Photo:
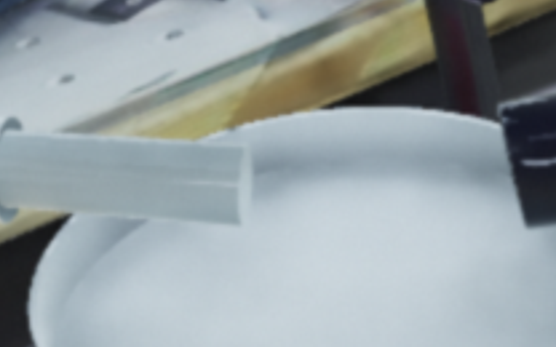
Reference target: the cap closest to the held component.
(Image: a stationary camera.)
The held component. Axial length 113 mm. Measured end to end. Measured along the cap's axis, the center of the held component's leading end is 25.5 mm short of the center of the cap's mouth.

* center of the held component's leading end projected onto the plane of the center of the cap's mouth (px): (505,144)
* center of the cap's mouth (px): (510,166)

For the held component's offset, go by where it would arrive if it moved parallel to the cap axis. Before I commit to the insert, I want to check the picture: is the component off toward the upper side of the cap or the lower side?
It's off toward the upper side in the picture.
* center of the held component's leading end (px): (245,185)
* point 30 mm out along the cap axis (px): (207,212)
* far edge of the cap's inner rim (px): (509,166)
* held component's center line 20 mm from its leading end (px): (64,172)

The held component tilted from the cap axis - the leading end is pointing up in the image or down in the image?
down

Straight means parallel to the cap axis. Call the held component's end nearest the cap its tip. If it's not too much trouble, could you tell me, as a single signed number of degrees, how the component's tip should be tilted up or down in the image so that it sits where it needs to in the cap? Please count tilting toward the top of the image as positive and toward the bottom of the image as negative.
+13°
